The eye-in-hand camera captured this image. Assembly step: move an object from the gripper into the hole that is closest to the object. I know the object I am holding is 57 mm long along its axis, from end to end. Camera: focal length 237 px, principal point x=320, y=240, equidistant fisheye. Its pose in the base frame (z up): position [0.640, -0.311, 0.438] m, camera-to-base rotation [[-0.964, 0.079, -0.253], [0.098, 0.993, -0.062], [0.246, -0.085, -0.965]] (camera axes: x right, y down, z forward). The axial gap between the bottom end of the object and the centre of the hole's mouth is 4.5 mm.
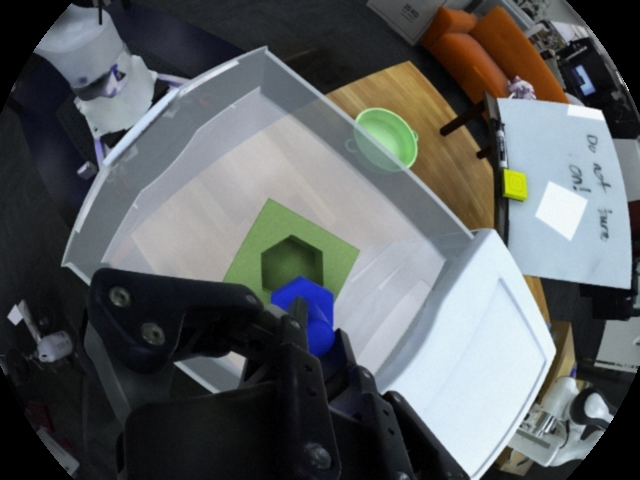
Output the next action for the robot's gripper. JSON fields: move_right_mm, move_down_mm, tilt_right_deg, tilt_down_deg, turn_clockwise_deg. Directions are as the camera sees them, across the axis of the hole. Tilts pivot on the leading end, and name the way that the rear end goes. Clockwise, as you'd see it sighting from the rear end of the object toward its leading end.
{"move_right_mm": -5.3, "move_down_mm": -27.8, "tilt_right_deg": 2, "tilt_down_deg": -7, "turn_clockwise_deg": 0}
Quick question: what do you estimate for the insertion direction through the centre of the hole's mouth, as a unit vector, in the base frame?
[0.00, 0.00, -1.00]
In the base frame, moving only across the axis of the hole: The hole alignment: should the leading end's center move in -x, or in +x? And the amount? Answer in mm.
2.5 mm +x
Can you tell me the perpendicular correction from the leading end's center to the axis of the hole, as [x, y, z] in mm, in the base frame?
[2.5, -28.2, 0.0]
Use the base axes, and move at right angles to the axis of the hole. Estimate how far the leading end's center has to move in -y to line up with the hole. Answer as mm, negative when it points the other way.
28.2
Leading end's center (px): x=300, y=307
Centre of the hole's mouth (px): x=292, y=270
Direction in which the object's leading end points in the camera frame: [-0.20, -0.03, 0.98]
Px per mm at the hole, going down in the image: 1.3
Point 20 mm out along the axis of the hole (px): x=296, y=271
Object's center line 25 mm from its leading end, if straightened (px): x=307, y=315
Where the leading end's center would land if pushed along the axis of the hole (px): x=299, y=306
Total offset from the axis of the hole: 28.3 mm
